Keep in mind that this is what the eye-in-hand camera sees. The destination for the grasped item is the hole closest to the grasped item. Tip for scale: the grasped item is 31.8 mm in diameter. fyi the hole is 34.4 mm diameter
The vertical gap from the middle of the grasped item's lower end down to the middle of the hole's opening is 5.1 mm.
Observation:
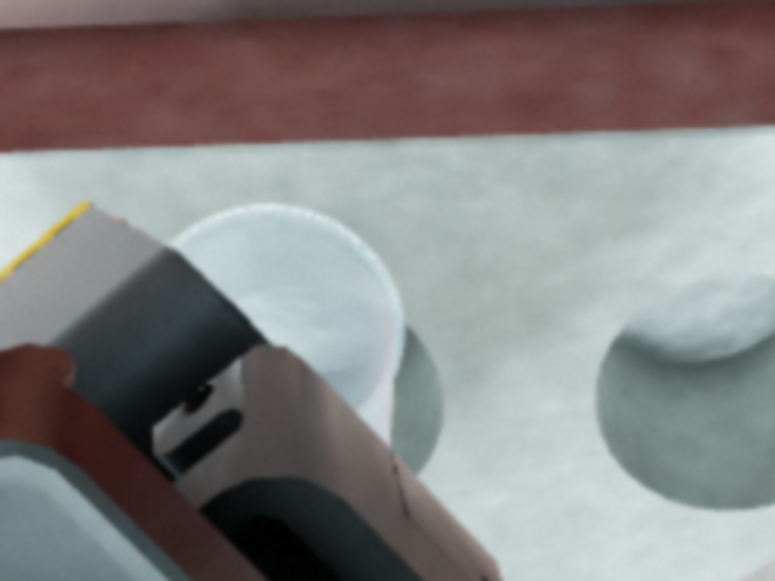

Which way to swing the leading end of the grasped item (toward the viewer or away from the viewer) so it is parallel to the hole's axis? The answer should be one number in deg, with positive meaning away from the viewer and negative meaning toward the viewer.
-8
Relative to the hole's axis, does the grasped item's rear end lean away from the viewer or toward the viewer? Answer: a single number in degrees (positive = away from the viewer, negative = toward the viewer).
-8
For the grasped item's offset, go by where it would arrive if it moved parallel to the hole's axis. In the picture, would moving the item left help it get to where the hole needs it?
No
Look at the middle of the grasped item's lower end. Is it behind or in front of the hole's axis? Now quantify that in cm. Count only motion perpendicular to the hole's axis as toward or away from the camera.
In front, 1.43 cm
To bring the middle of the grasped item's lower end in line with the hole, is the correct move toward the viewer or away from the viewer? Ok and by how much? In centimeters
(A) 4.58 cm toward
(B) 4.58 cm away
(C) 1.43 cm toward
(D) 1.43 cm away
D
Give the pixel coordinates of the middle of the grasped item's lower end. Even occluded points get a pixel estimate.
(268, 329)
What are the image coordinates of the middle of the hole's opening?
(304, 407)
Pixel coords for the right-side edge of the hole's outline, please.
(444, 415)
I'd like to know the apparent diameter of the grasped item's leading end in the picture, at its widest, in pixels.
271 px
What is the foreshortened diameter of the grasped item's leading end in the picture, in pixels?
249 px
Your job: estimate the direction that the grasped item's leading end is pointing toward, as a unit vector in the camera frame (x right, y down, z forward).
[0.03, -0.24, 0.97]
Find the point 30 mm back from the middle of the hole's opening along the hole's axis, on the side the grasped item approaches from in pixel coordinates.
(297, 569)
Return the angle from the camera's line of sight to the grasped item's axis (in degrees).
25 degrees
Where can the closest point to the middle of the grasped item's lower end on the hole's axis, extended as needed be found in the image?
(303, 432)
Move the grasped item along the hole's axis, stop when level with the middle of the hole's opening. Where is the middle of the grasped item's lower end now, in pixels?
(270, 305)
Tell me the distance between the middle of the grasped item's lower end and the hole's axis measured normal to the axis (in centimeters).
1.50 cm
